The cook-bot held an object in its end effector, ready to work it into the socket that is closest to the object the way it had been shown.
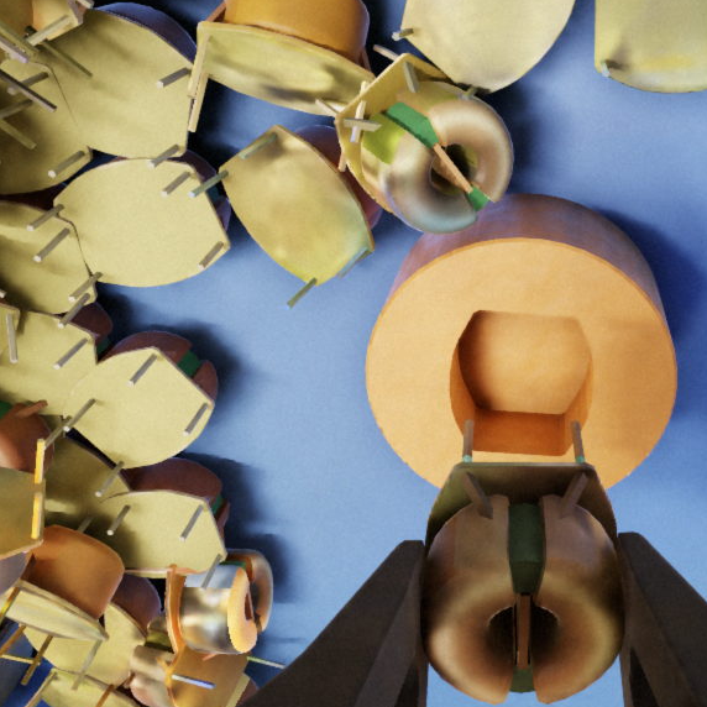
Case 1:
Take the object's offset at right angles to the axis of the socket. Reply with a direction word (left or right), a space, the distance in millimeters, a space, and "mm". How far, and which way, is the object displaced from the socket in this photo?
right 1 mm

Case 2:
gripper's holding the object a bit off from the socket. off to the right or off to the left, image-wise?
to the right

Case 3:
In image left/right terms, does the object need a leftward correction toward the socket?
Yes

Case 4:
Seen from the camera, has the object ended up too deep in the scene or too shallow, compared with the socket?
Too shallow

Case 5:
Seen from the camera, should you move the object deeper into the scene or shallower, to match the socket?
Deeper

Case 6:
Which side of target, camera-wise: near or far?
Near.

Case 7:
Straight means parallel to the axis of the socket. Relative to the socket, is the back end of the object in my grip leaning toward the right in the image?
Yes

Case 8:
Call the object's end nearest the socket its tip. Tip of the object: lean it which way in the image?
Right
